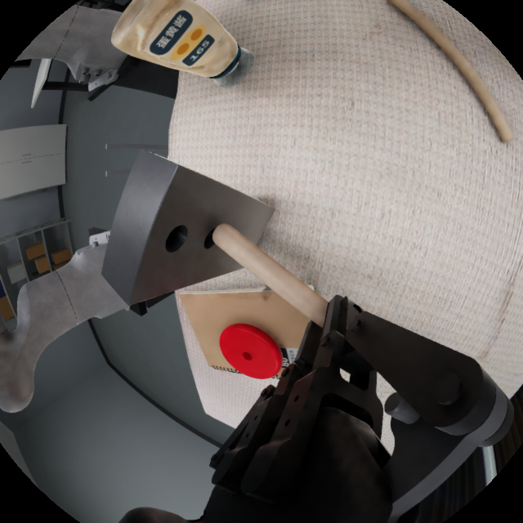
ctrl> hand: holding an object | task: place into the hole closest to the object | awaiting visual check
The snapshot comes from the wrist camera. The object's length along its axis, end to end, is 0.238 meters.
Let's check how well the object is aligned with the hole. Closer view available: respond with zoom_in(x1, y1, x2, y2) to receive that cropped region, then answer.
zoom_in(170, 170, 290, 290)
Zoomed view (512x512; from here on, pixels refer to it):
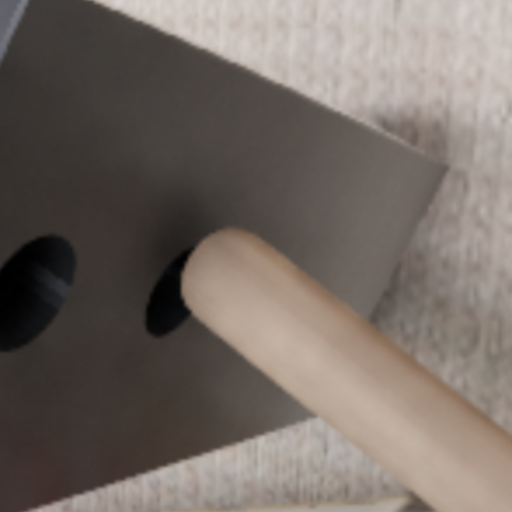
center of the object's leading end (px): [202, 256]
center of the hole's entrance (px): [179, 291]
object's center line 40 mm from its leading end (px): [415, 419]
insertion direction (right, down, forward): [-0.83, -0.52, 0.22]
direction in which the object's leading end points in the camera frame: [-0.79, -0.60, 0.14]
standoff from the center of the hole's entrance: 3.1 mm
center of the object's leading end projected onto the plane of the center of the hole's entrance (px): [186, 247]

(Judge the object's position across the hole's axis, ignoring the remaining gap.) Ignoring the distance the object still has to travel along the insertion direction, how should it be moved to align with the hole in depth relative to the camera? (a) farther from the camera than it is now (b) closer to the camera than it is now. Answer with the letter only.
a

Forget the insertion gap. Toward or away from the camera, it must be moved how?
Away from the camera

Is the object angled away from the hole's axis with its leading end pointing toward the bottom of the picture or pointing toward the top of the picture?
up

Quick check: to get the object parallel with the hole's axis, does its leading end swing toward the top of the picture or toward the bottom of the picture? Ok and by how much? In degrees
down, 5°

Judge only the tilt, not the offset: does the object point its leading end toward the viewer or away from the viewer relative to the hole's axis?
toward
